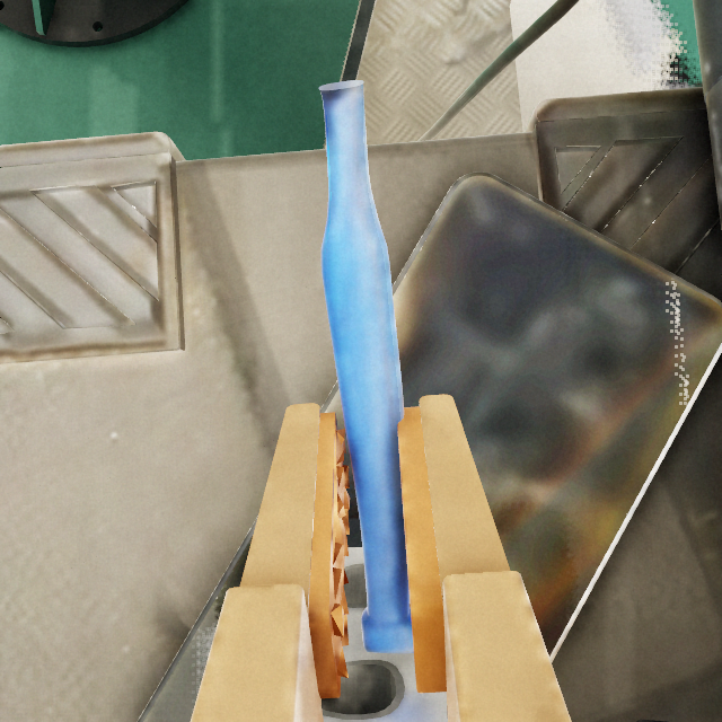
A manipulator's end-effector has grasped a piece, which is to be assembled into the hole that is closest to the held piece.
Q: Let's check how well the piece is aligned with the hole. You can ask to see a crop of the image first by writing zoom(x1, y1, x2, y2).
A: zoom(220, 430, 500, 710)
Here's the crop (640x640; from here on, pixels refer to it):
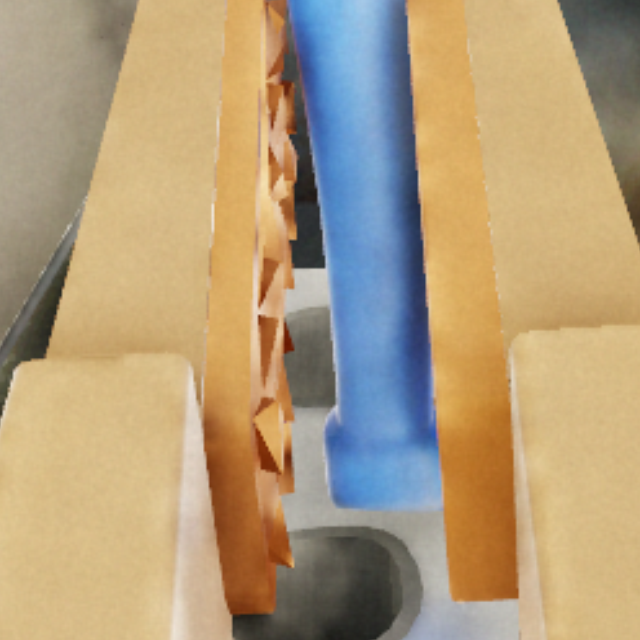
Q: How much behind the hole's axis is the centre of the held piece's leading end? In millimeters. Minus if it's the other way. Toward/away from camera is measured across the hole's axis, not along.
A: 2.0
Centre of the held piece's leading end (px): (392, 507)
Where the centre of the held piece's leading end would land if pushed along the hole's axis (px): (396, 559)
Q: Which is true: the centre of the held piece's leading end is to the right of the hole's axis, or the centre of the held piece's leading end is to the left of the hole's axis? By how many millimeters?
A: 6.2 mm right
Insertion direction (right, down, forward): [0.08, 0.88, 0.46]
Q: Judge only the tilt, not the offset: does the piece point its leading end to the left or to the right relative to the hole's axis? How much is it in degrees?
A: 1° right
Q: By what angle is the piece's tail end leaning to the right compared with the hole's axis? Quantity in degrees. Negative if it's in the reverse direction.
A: -1
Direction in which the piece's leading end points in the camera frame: [0.08, 0.84, 0.54]
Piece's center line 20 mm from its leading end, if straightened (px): (373, 276)
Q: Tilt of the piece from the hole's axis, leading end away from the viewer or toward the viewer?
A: Away
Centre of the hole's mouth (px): (308, 592)
